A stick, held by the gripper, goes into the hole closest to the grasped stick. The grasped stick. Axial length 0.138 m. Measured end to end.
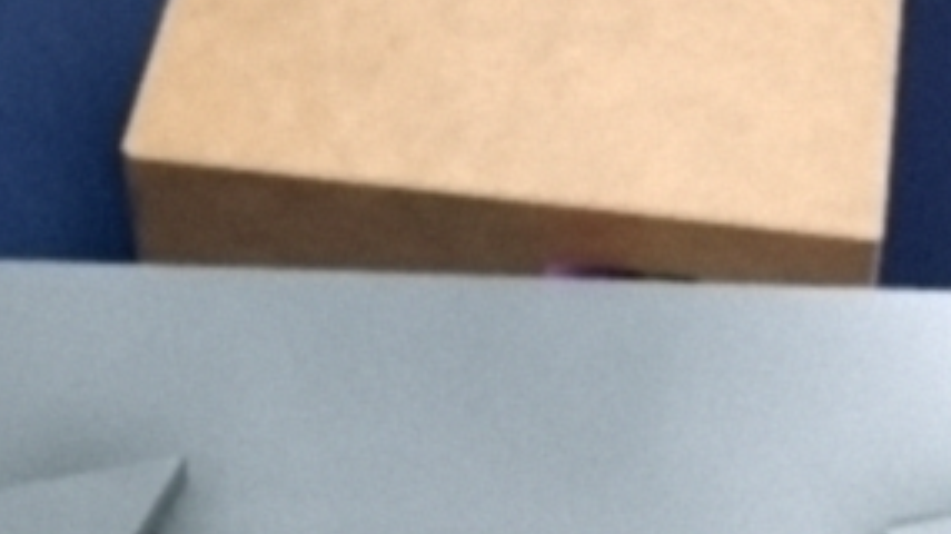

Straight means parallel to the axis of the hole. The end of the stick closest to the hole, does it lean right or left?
It leans left.
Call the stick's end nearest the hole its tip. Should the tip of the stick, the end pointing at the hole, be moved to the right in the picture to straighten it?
Yes
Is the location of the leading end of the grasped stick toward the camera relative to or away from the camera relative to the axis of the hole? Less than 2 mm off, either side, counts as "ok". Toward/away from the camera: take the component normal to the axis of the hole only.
toward
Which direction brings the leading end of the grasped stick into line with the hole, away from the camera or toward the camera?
away
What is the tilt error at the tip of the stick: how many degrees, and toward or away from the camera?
10° away from the camera
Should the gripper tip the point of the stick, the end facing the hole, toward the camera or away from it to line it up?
Toward the camera
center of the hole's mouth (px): [653, 310]
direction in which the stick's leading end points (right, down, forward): [0.04, -0.63, 0.77]
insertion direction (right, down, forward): [0.14, -0.74, 0.66]
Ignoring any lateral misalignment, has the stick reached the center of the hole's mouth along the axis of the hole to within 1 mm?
yes
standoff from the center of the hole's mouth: 0.5 mm
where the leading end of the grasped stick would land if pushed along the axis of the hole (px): [587, 265]
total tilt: 11°
